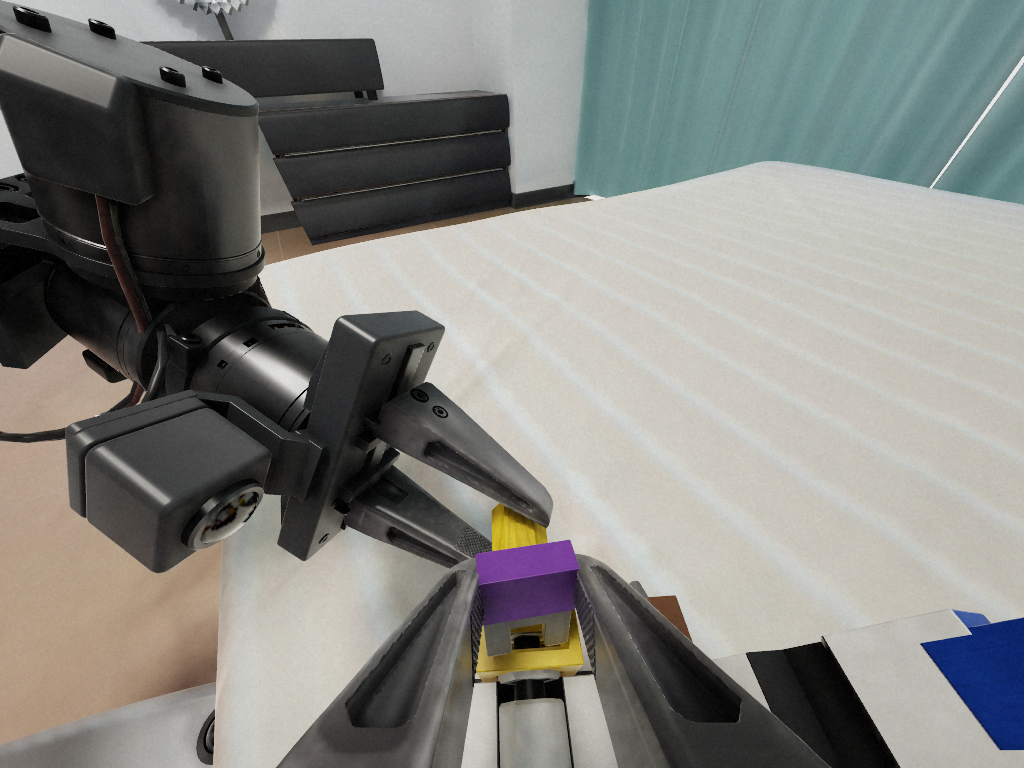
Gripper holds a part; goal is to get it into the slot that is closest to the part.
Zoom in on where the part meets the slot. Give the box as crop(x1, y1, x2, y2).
crop(460, 550, 630, 720)
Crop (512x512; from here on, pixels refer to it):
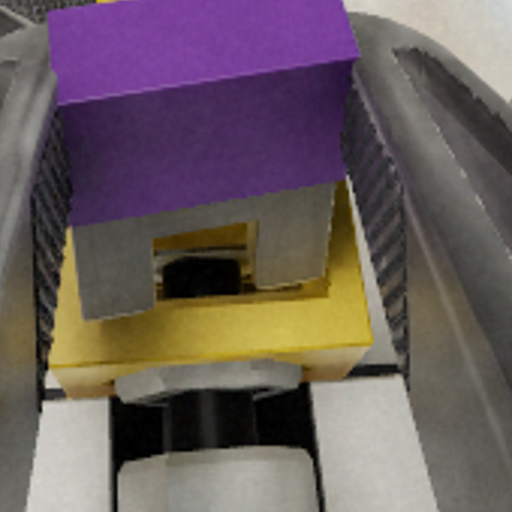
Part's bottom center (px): [202, 291]
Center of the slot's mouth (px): [204, 265]
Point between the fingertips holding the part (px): [202, 83]
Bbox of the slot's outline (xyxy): [83, 219, 330, 313]
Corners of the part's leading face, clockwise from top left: [88, 296], [307, 256], [314, 286], [91, 328]
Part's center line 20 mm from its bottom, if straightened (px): [204, 248]
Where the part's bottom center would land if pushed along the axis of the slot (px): [201, 292]
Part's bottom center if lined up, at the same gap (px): [204, 264]
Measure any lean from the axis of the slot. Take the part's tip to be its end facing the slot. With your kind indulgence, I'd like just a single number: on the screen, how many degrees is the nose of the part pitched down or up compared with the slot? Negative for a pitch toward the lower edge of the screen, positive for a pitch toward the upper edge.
-14°
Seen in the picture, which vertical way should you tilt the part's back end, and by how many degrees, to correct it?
Down, 14°
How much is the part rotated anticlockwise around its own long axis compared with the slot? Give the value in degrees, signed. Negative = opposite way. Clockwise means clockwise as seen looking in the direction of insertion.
6
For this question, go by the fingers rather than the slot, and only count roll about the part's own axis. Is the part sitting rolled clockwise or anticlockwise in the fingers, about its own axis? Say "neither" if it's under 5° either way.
Anticlockwise
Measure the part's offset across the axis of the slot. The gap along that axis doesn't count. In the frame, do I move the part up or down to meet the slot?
up
